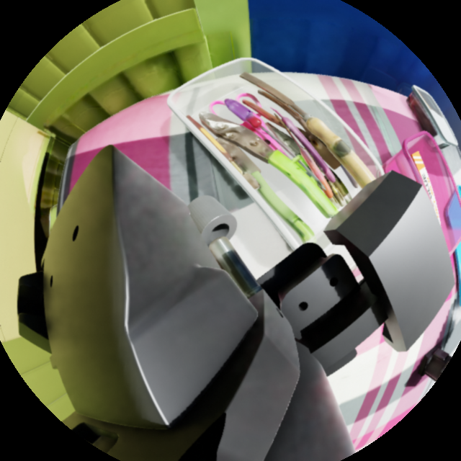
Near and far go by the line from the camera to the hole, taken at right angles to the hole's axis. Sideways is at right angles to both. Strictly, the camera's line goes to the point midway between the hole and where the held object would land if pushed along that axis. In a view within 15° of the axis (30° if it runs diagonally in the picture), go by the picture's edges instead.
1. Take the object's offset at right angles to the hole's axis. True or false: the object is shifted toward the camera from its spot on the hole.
False
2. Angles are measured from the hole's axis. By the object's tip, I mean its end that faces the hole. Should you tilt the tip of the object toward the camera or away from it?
away
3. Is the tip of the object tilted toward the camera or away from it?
toward
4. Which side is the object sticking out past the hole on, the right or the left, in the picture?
left
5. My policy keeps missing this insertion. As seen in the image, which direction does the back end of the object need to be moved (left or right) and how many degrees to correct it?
Right, 7 degrees
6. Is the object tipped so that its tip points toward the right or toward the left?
Its tip points toward the right.
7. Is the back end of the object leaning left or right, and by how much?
Left, 7°
